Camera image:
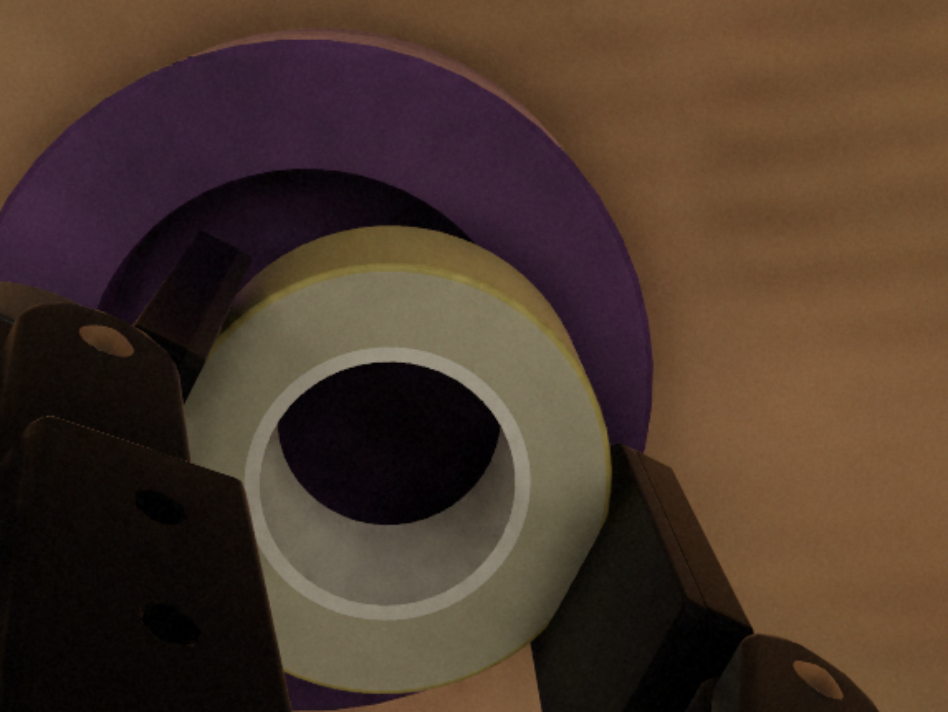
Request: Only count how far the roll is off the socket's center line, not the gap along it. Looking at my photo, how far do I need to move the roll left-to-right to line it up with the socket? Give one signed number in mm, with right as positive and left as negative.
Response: -9.7 mm

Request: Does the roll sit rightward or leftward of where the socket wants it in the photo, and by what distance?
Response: Rightward, 9.7 mm

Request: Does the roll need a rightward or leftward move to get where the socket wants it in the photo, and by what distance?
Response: Leftward, 9.7 mm

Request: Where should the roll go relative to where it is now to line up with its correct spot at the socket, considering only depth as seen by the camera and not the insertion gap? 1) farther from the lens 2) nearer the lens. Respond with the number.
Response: 2

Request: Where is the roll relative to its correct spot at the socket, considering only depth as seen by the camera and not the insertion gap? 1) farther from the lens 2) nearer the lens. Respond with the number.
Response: 1
